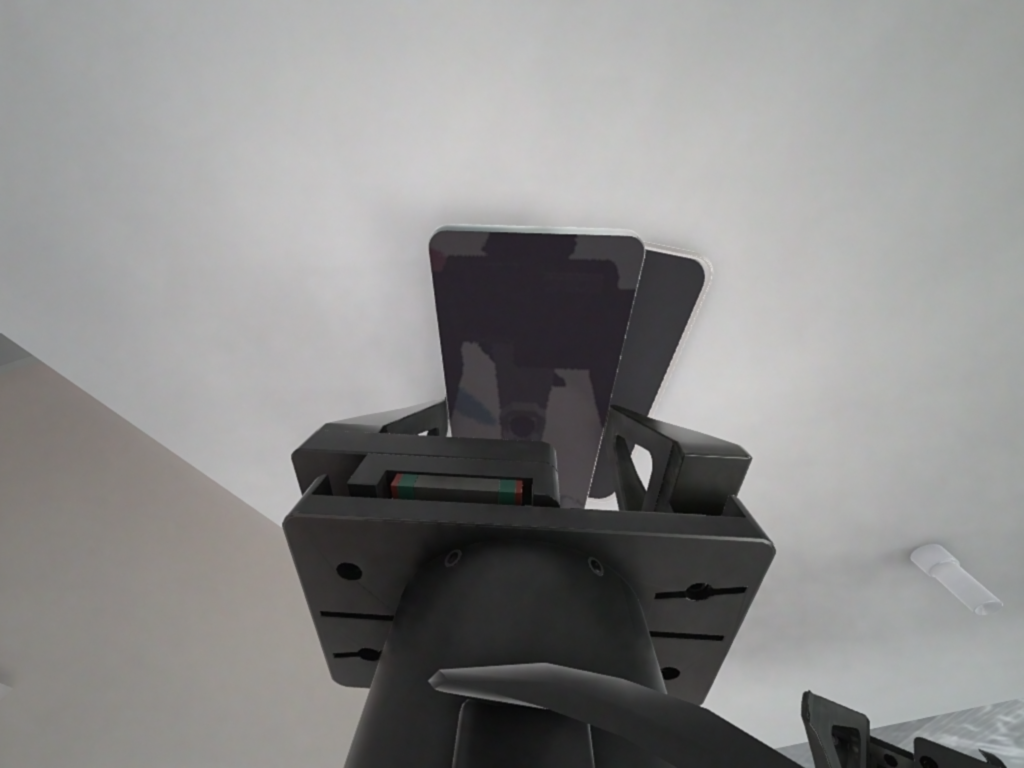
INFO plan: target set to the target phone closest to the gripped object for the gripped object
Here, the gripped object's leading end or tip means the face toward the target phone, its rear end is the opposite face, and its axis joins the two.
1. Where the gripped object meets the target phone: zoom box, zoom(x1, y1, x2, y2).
zoom(280, 140, 760, 620)
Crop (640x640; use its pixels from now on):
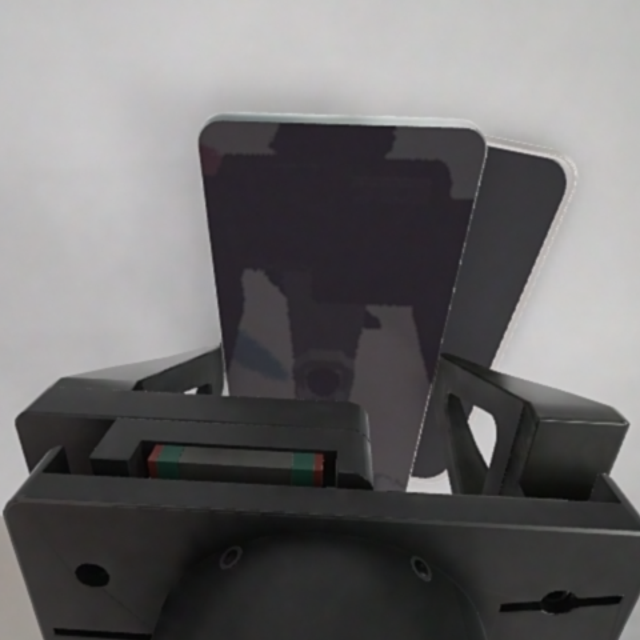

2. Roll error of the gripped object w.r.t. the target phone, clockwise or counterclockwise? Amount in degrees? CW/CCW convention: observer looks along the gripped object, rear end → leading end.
counterclockwise, 9°

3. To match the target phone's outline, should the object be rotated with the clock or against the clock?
with

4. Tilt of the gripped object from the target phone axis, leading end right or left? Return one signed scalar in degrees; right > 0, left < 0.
2

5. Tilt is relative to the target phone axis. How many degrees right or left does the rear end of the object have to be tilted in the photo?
2° right.

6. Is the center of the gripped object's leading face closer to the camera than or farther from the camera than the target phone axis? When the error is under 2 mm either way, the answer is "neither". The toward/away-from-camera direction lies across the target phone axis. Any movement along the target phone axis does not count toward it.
closer

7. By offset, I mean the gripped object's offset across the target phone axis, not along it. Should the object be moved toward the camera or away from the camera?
away from the camera

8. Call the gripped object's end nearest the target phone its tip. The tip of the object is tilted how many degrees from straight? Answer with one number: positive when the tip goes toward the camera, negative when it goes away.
+9°

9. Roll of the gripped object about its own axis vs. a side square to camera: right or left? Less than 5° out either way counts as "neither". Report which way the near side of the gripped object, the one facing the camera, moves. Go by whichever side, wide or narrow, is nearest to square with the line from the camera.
neither

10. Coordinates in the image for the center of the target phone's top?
[412, 335]

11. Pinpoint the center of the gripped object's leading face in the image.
[328, 355]

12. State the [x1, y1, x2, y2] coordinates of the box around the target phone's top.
[293, 119, 580, 482]

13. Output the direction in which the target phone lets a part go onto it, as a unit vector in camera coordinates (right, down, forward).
[0.04, -0.46, 0.89]

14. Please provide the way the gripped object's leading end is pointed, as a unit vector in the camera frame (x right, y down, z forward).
[0.05, -0.60, 0.80]

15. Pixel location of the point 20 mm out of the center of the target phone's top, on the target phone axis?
[421, 361]

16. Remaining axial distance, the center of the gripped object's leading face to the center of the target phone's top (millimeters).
18 mm

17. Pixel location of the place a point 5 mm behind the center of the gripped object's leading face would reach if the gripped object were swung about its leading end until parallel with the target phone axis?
[328, 362]

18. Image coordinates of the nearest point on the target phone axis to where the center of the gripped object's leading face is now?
[420, 358]

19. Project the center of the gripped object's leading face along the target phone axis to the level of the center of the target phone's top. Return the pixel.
[329, 333]
